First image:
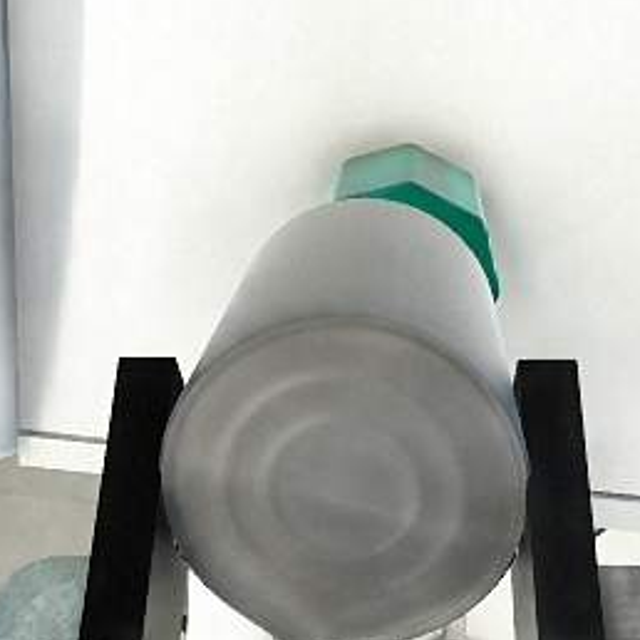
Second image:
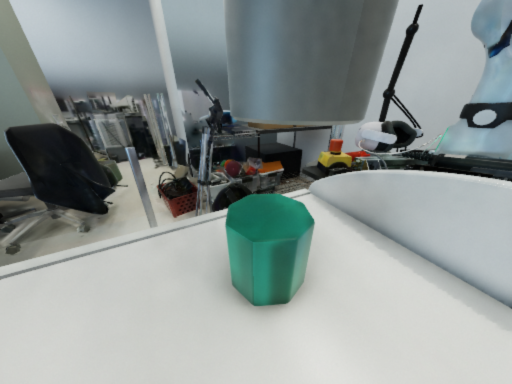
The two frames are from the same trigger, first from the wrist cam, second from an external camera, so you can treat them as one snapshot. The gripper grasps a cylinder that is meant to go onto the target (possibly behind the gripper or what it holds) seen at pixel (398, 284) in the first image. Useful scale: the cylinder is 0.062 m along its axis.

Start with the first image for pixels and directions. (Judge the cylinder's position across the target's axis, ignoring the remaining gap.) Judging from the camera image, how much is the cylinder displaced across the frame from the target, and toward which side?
6 mm toward the left

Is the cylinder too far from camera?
No

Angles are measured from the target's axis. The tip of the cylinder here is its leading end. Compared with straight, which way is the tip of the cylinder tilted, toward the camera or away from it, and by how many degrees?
Away from the camera, 2°

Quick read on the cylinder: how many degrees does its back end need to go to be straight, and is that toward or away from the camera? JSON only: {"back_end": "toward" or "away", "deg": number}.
{"back_end": "away", "deg": 2}

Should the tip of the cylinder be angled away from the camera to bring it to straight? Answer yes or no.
no
